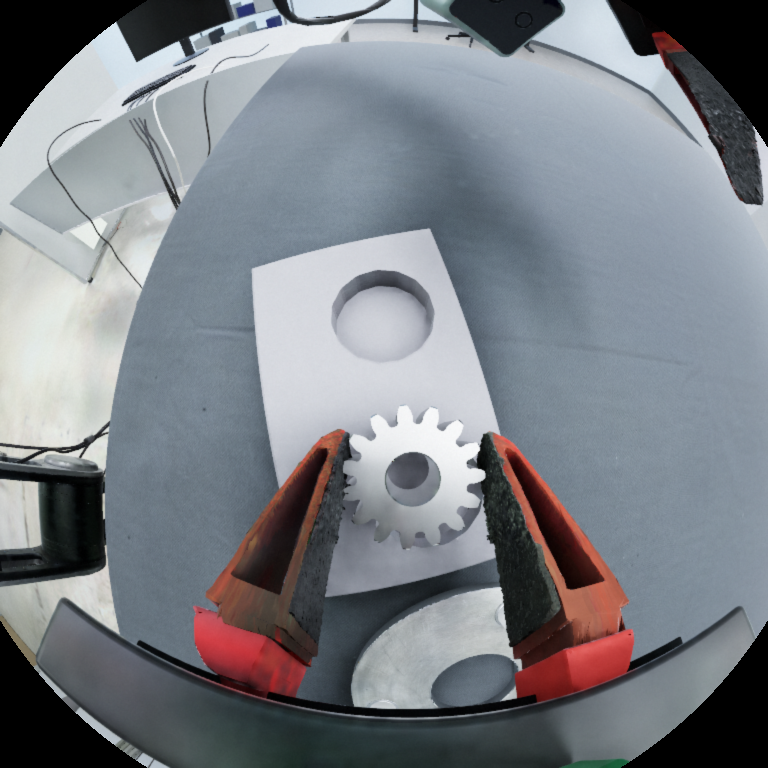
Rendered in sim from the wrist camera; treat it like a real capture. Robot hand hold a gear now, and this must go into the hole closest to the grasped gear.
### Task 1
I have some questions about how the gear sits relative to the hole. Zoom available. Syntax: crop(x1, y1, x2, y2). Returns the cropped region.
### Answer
crop(280, 370, 580, 670)
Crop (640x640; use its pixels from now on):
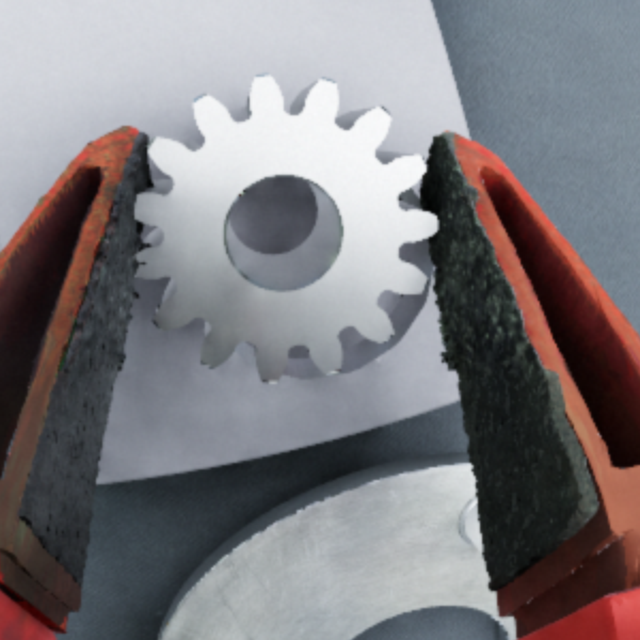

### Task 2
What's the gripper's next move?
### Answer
Tilt the gear's back end 4° toward the top of the picture, pivoting on its leading end. Shift the gear 9 mm right and 10 mm toward the bottom of the picture. Then slide it straight in.
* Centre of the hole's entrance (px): (316, 261)
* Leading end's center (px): (272, 210)
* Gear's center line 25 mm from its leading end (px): (283, 233)
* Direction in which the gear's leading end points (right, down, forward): [0.02, 0.15, 0.99]
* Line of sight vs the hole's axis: 10°
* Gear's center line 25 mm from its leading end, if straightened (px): (284, 218)
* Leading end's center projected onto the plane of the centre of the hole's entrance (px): (269, 208)
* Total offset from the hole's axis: 14 mm
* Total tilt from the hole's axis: 5°
